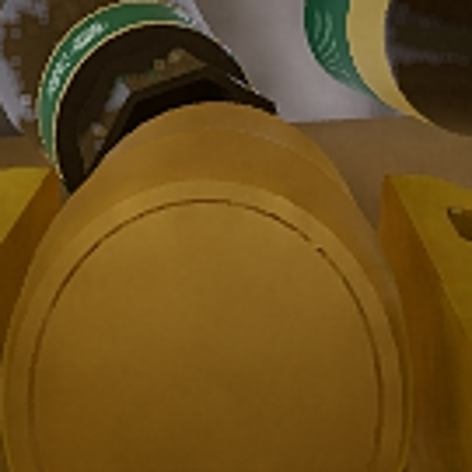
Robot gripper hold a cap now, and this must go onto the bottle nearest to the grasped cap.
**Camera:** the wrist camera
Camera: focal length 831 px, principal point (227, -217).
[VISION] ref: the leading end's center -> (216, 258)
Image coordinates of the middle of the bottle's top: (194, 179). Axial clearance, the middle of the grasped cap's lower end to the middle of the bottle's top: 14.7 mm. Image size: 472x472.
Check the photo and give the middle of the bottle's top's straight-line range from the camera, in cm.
12.2 cm

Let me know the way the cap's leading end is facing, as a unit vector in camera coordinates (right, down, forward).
[0.01, 0.25, 0.97]

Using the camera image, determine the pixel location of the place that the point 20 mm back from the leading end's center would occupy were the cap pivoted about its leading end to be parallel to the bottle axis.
(264, 333)

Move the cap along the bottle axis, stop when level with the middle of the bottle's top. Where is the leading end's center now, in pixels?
(192, 219)

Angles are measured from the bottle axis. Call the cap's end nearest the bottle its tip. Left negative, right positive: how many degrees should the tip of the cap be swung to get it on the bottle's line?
-14.2°

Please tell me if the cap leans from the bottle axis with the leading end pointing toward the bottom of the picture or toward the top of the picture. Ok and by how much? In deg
Down, 2.9°

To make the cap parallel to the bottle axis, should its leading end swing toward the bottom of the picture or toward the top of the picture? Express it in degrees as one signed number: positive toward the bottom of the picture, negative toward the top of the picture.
-2.9

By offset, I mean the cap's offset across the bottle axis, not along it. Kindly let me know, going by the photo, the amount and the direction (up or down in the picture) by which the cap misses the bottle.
Down, 4.9 mm

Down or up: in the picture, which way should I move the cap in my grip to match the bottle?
up

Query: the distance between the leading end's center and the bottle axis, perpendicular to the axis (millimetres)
4.9 mm
